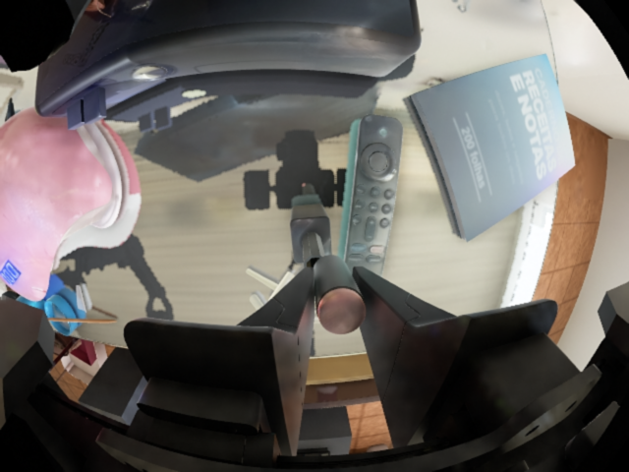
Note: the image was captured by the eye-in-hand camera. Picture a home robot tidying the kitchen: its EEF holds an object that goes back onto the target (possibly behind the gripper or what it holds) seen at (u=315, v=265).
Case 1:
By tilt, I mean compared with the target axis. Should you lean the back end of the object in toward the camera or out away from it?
away
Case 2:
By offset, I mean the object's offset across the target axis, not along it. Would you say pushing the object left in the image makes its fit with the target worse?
No
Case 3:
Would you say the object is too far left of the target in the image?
No
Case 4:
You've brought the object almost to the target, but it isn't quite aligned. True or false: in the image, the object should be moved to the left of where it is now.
True
